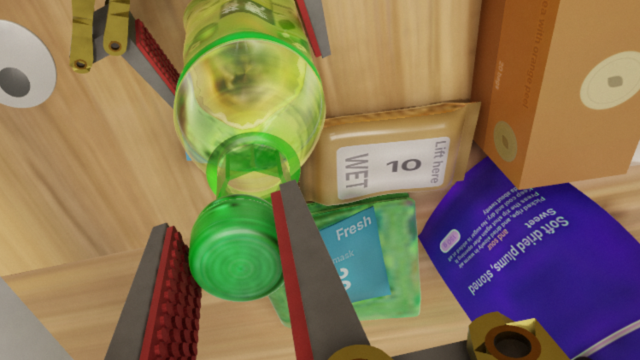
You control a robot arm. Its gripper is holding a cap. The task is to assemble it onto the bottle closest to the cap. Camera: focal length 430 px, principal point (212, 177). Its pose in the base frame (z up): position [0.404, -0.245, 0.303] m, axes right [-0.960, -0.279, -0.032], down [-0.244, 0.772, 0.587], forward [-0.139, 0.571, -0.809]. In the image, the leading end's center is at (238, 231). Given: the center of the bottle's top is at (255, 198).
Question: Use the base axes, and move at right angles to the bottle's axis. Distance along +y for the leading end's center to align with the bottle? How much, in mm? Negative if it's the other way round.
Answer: -8
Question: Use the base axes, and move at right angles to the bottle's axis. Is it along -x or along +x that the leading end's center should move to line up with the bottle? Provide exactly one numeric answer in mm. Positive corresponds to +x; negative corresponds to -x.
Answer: -3
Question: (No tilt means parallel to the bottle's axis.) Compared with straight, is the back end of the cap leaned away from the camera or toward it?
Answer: Toward the camera
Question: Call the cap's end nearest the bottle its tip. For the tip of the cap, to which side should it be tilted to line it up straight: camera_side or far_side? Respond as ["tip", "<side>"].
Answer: ["tip", "camera_side"]
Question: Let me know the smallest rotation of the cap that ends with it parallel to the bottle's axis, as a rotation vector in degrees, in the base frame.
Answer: [-5, -1, 0]
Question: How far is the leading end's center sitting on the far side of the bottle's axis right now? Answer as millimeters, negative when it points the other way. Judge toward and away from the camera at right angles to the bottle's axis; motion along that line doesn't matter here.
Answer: 7
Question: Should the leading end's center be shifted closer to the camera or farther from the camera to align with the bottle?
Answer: closer
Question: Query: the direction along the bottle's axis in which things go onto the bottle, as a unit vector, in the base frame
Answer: [0.00, 0.00, -1.00]
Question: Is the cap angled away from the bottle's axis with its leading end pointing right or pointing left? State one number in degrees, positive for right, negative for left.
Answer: -1
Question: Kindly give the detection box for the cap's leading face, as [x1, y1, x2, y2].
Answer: [194, 193, 283, 265]
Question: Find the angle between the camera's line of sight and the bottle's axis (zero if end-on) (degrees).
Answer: 39
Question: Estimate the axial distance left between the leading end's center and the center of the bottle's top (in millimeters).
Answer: 7
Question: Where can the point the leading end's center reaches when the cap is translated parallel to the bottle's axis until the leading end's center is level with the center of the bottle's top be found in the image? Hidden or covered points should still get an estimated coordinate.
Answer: (238, 215)
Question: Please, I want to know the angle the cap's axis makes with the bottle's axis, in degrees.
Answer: 6
